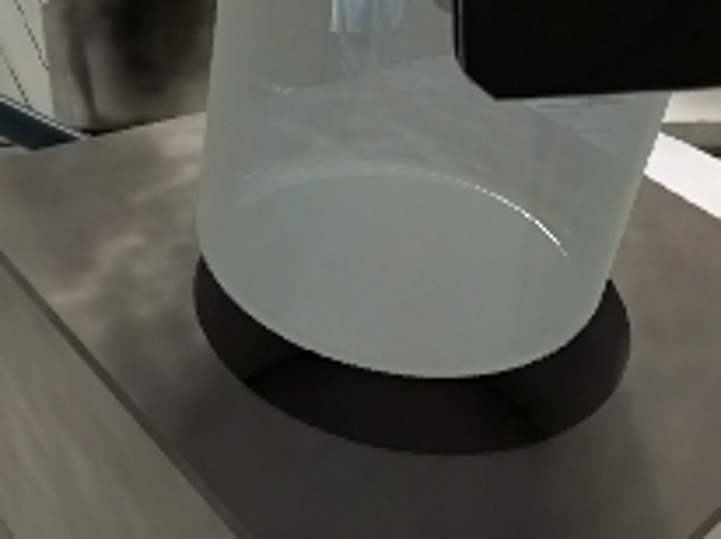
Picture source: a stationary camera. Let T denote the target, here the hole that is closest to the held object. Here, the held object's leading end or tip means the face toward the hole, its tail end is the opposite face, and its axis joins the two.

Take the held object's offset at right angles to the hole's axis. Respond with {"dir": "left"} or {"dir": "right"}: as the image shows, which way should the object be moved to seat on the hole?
{"dir": "right"}
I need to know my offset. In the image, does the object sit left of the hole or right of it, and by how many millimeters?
Left of it, 2.7 mm
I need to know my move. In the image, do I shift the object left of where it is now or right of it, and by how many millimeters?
Right of it, 2.7 mm
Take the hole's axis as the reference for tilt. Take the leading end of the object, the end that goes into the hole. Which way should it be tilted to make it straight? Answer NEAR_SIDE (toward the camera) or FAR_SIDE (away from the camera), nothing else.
FAR_SIDE
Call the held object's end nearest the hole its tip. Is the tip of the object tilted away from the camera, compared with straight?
No
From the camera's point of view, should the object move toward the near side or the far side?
Toward the near side.
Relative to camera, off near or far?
Far
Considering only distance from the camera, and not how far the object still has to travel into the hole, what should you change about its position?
Move it closer to the camera
